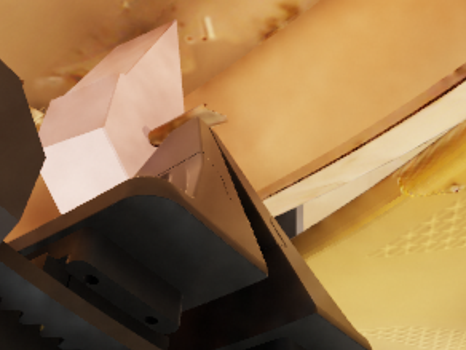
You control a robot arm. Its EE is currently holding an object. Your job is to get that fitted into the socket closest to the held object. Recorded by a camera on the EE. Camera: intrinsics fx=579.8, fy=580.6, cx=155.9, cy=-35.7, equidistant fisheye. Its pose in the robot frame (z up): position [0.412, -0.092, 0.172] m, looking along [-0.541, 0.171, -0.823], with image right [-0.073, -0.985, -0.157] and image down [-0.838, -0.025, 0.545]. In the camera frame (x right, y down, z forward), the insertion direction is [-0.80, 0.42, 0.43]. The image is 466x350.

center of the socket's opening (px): [151, 137]
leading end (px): [149, 138]
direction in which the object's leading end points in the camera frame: [-0.89, 0.39, 0.24]
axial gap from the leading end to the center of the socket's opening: 1.1 mm
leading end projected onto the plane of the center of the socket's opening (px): [146, 139]
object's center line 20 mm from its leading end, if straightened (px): [206, 118]
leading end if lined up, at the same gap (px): [154, 136]
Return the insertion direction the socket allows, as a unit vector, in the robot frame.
[-0.53, 0.85, 0.00]
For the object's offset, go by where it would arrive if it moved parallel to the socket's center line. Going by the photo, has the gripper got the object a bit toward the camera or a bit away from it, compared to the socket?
A bit toward the camera, 2.7 mm.
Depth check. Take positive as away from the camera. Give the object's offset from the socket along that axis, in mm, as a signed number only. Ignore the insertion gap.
-2.7
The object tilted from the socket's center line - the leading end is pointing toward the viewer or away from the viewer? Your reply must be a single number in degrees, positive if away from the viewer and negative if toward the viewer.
-12
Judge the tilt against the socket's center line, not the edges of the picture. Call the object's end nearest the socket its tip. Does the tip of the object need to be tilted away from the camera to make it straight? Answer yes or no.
yes
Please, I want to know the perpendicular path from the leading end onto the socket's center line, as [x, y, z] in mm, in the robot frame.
[-1.5, -0.9, -2.0]
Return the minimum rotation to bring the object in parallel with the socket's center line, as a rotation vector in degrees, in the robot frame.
[-8, -5, 8]
